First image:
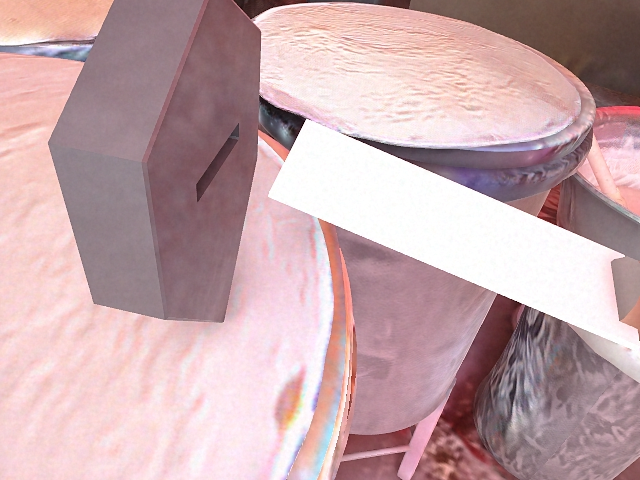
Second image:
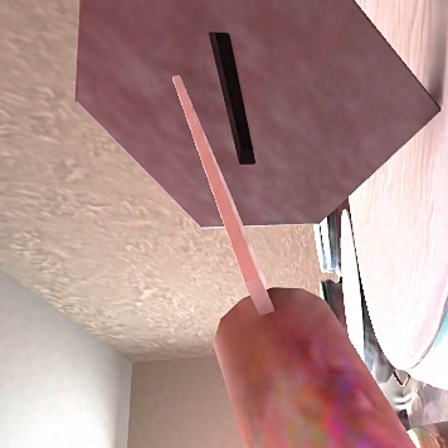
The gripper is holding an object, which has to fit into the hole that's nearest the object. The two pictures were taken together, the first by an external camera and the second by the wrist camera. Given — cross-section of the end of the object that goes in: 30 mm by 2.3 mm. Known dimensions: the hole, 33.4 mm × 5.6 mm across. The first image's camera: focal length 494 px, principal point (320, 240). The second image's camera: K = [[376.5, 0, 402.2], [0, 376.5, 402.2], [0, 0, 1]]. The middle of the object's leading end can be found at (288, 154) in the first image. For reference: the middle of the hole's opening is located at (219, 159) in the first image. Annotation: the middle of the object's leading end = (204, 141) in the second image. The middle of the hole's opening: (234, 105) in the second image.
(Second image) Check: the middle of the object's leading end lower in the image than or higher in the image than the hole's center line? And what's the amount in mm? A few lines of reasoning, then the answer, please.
Leading end at (204, 141), hole at (234, 105)
Gap along the axis ≈ 19.7 mm
Pushed straight in, it lands at (210, 122)
Its miss has a component of 15.8 px down in the image
Scale that way ≈ 4.0 px/mm
Offset = 15.8 / 4.0 = 4.0 mm
Answer: Lower, 4.0 mm

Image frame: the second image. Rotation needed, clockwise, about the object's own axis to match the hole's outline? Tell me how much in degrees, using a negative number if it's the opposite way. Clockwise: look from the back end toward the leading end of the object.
9

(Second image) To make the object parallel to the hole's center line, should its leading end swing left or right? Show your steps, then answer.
Leading end at (204, 141)
50 mm back along its center line: (240, 222)
If it were straight, that would be at (178, 219)
The difference has a component of 56.4 px right
At about 4.91 px/mm, that's 56.4 / 4.91 = 11.5 mm
Its back end leans asin(11.5 / 50) = 13° that way, so its leading end points left
Answer: Right

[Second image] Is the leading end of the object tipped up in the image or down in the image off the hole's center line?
Up
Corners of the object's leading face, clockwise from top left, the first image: (307, 118), (304, 123), (267, 197), (269, 191)
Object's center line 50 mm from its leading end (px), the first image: (468, 234)
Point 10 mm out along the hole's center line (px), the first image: (255, 166)
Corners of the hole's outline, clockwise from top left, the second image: (208, 31), (229, 32), (256, 164), (239, 164)
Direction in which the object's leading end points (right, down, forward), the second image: [-0.44, -0.72, 0.53]
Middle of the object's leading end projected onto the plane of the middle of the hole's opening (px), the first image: (212, 139)

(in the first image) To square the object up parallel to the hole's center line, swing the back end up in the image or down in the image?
Up

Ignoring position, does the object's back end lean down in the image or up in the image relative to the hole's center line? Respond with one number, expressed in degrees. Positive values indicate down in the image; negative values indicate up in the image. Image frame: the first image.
12
